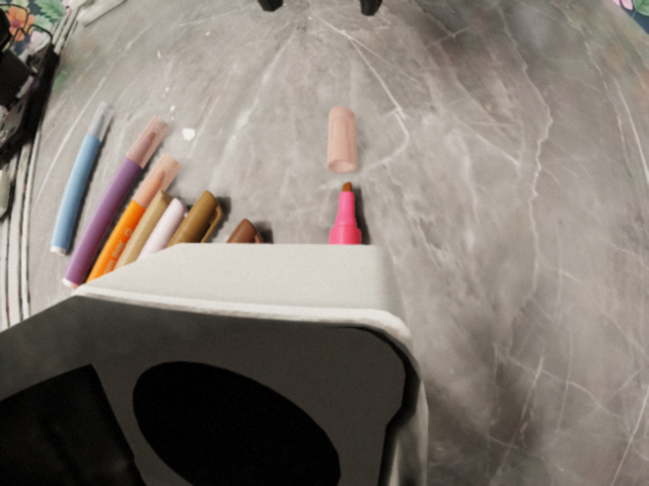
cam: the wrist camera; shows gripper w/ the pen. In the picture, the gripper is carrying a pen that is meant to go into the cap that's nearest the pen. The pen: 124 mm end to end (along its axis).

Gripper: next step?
Move the pen 3.7 mm to the left. Then guide it straight in.

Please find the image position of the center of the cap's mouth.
(341, 166)

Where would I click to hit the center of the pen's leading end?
(348, 181)

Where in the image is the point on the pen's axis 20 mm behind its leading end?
(346, 217)

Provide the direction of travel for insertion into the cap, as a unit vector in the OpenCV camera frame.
[0.03, -0.96, 0.27]

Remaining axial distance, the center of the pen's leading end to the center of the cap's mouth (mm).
8.6 mm

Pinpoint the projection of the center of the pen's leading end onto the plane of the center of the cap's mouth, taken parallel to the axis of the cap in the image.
(348, 167)

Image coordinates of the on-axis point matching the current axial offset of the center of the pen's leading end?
(341, 181)
